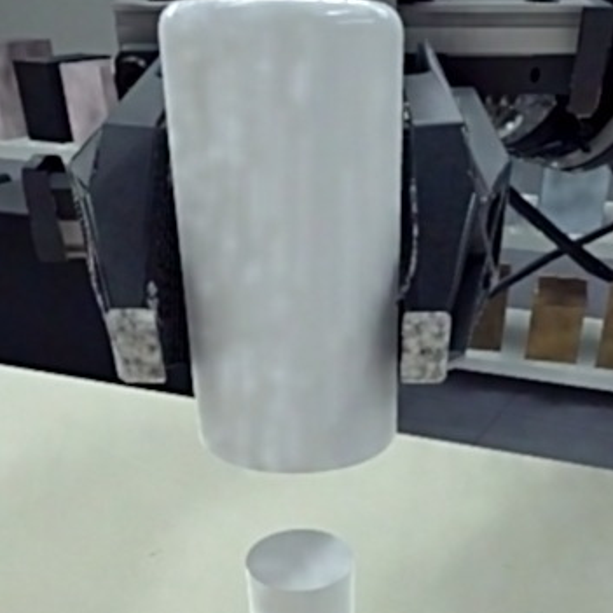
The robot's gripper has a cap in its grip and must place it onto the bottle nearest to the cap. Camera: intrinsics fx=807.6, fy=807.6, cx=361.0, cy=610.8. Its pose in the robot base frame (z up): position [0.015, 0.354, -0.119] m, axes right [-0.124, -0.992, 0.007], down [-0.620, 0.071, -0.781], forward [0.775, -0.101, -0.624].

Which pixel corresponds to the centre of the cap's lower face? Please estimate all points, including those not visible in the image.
[298, 433]
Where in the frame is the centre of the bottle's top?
[299, 553]
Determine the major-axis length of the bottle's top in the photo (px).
109 px
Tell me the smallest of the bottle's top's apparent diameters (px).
61 px
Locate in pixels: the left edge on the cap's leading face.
[200, 436]
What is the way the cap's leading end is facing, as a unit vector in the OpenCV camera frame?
[-0.01, 0.83, 0.56]
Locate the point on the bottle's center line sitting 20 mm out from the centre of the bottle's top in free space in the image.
[292, 412]
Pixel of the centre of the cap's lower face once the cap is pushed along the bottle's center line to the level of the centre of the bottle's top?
[303, 540]
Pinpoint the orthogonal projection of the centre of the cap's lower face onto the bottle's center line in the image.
[294, 445]
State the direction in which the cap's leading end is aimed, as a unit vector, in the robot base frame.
[-0.08, 0.01, -1.00]
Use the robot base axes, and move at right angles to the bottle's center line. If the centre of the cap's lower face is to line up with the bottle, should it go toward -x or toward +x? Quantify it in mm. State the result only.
-x, 3.0 mm
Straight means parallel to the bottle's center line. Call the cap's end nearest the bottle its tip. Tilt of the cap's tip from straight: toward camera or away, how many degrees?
Toward, 4°
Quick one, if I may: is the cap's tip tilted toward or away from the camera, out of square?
Toward
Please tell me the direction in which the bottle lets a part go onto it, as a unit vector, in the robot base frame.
[0.00, 0.00, -1.00]
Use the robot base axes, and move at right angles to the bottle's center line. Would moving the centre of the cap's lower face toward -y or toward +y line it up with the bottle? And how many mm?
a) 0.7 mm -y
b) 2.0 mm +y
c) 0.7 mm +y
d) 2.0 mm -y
c
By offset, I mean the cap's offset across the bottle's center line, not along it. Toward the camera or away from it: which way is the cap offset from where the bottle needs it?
Away
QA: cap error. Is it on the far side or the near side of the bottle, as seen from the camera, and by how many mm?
Far side, 3.0 mm
